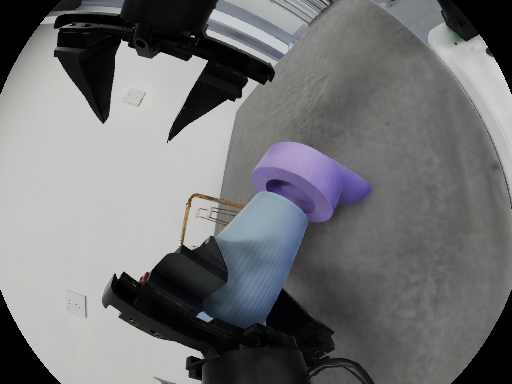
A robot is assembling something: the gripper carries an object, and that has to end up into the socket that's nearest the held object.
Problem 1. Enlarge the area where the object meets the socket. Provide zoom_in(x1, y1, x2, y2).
zoom_in(160, 80, 410, 330)
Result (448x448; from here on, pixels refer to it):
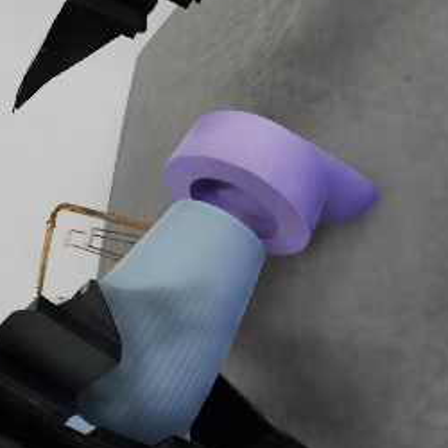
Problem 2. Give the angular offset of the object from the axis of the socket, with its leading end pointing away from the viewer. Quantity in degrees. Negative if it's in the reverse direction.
2
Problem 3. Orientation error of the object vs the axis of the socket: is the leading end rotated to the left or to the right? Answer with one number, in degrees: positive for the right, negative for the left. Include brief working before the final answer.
Leading end at [218, 233]
50 mm back along its center line: [168, 311]
If it were straight, that would be at [170, 313]
The difference has a component of 2.1 px to the left
At about 1.99 px/mm, that's 2.1 / 1.99 = 1.1 mm
Its rear end leans asin(1.1 / 50) = 1° that way, so its leading end points to the right
Final answer: 1
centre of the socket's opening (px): [232, 211]
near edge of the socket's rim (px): [244, 190]
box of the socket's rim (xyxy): [189, 178, 278, 239]
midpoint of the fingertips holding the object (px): [146, 326]
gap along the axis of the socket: 25.2 mm
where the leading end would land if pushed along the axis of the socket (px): [238, 197]
